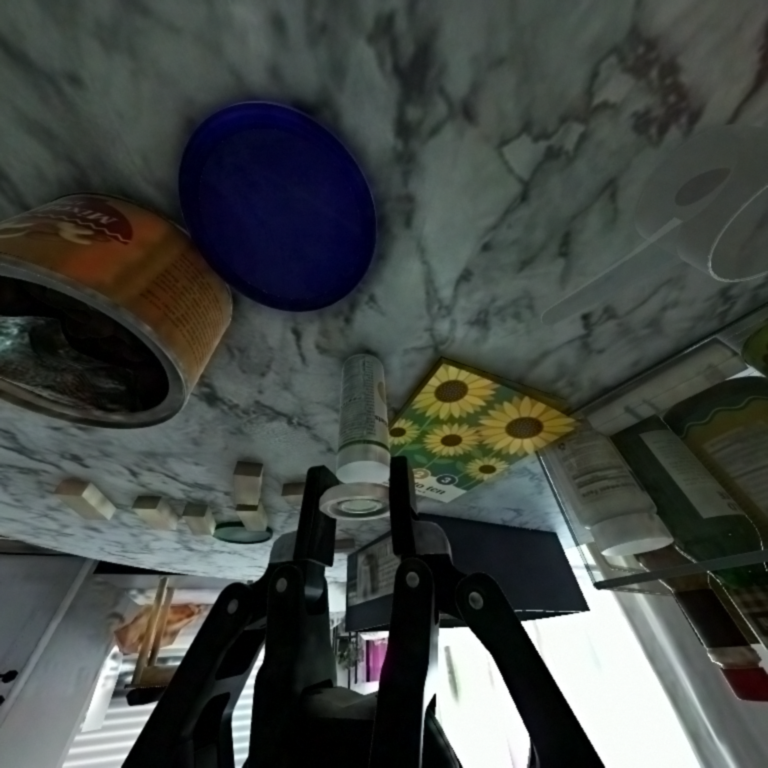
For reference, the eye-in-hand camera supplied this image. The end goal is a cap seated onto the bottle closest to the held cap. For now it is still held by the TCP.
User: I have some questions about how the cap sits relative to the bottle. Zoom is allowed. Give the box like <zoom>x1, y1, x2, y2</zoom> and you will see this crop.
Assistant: <zoom>280, 380, 430, 530</zoom>
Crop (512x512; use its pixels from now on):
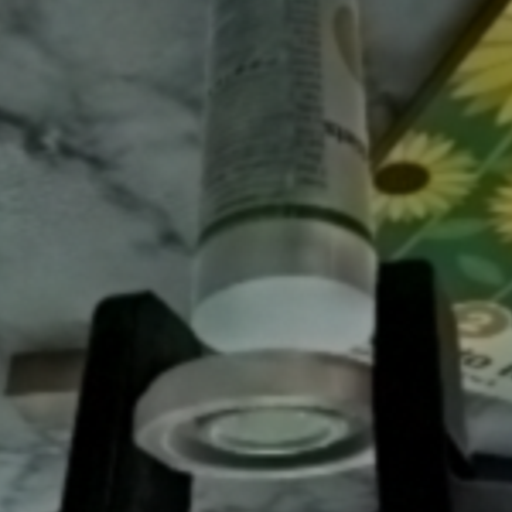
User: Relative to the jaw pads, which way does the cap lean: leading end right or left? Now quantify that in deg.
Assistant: Left, 1 degree
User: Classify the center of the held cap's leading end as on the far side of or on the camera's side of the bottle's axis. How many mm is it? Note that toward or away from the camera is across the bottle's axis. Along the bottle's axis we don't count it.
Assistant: Camera's side, 17.8 mm
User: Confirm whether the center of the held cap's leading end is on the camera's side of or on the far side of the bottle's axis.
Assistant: Camera's side
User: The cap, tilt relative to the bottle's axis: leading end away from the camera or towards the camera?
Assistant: Towards
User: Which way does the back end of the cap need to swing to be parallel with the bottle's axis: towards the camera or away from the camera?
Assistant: Towards
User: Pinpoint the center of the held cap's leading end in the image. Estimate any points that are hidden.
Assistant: x=272, y=394
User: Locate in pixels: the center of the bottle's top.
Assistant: x=286, y=322
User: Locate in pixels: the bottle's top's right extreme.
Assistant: x=381, y=320
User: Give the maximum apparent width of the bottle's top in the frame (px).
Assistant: 191 px
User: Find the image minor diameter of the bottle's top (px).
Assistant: 87 px
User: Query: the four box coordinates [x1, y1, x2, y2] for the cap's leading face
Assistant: [146, 347, 396, 433]
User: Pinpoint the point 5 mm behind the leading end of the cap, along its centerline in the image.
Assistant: x=272, y=435
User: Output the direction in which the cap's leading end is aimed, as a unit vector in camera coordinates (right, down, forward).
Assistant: [-0.04, -0.77, 0.64]
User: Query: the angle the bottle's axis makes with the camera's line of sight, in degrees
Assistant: 64 degrees
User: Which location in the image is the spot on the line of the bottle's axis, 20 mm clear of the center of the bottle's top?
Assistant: x=286, y=457
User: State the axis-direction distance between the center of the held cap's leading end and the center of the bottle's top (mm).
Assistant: 18.4 mm
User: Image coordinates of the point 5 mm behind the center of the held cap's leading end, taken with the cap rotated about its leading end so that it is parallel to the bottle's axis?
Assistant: x=272, y=434
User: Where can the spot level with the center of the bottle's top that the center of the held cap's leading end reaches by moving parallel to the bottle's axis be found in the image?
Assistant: x=273, y=264
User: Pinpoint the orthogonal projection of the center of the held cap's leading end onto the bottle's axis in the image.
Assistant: x=286, y=445
